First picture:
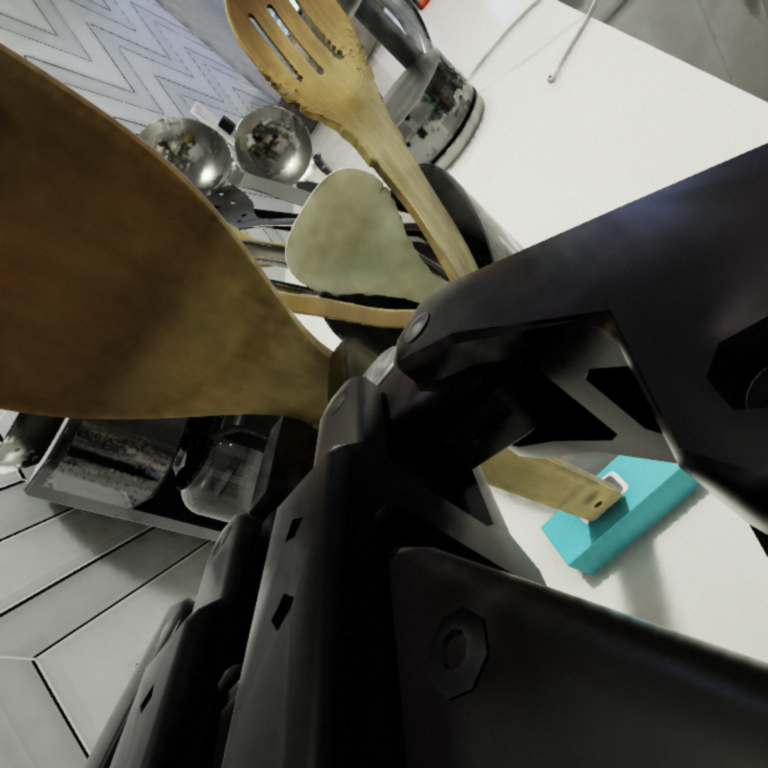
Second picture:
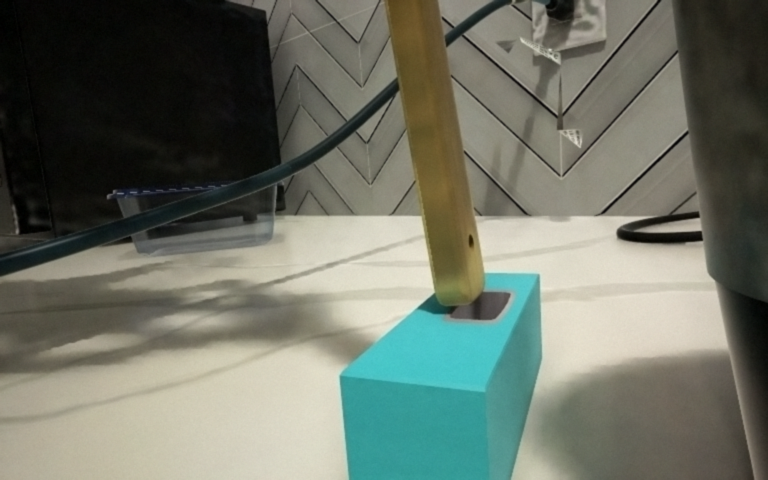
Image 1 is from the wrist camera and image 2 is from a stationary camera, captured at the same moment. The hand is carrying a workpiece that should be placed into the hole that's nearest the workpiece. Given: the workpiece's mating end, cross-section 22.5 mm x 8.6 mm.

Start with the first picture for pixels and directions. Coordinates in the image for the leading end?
[603, 503]
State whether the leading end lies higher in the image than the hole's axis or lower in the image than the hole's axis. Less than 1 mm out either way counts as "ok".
lower
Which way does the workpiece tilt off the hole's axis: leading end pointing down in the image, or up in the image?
up
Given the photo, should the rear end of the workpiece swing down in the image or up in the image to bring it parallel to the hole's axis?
up
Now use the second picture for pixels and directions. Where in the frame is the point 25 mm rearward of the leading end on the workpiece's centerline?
[449, 204]
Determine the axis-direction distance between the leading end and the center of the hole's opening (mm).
1.3
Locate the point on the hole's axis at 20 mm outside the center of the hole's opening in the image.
[479, 227]
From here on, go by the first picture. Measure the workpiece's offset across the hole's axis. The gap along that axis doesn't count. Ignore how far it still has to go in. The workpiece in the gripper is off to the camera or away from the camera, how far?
To the camera, 4.4 mm.
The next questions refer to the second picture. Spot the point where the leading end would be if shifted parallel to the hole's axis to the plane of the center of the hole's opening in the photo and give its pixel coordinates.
[465, 303]
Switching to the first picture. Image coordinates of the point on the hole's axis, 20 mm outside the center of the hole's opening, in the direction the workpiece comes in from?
[581, 486]
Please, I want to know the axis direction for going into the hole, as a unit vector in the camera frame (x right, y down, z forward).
[0.73, 0.41, 0.54]
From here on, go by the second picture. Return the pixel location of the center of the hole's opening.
[483, 304]
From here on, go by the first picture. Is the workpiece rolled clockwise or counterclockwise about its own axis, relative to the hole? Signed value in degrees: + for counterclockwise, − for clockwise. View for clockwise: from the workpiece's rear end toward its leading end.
0
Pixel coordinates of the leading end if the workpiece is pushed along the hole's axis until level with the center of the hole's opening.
[604, 503]
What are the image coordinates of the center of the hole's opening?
[599, 496]
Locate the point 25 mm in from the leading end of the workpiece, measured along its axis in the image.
[583, 494]
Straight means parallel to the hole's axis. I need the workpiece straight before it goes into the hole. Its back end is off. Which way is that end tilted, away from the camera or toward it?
Toward the camera.
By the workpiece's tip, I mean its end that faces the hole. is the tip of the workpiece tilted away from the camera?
yes
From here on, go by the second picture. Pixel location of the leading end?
[465, 298]
